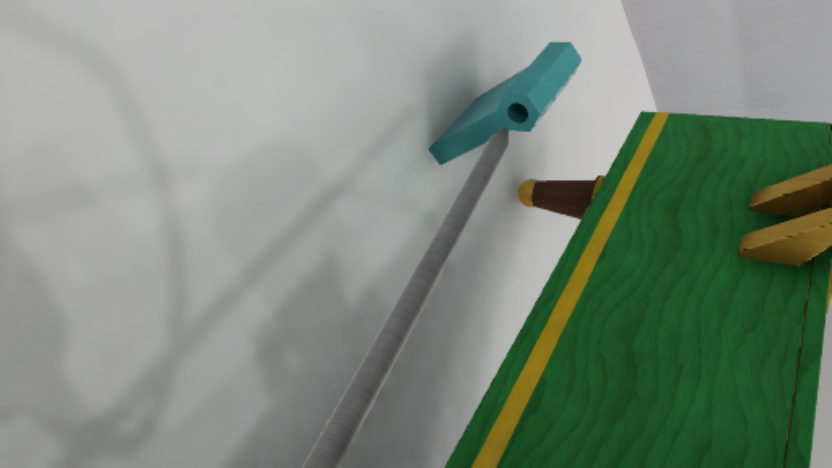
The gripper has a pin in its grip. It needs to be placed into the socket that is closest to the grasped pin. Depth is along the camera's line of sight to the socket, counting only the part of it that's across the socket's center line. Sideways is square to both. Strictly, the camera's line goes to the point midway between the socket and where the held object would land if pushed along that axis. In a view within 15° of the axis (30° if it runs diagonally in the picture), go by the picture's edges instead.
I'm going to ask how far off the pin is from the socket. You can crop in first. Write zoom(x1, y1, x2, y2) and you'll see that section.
zoom(400, 30, 570, 200)
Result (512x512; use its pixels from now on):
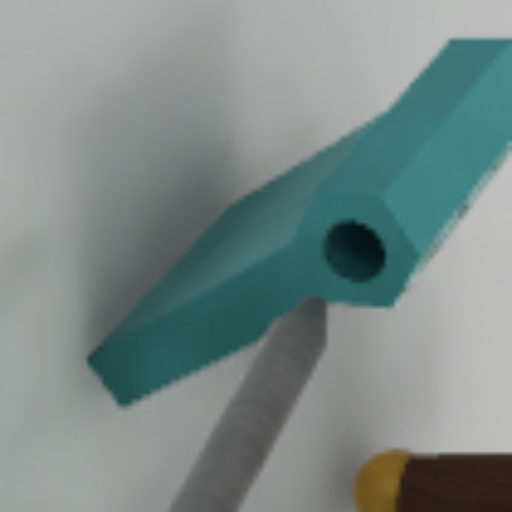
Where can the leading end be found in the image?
(316, 305)
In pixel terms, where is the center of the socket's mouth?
(354, 251)
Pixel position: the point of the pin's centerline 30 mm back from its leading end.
(221, 478)
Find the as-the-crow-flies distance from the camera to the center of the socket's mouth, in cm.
21.0 cm
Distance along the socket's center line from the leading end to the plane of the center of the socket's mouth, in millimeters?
7 mm
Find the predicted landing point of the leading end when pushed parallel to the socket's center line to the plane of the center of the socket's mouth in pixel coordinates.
(344, 271)
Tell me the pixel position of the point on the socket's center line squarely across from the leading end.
(326, 285)
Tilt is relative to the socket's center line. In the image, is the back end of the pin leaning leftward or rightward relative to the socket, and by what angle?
Rightward, 6°
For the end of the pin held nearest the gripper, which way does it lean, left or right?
right
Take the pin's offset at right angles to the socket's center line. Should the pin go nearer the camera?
Yes
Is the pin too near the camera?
No
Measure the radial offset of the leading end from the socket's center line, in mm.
3 mm
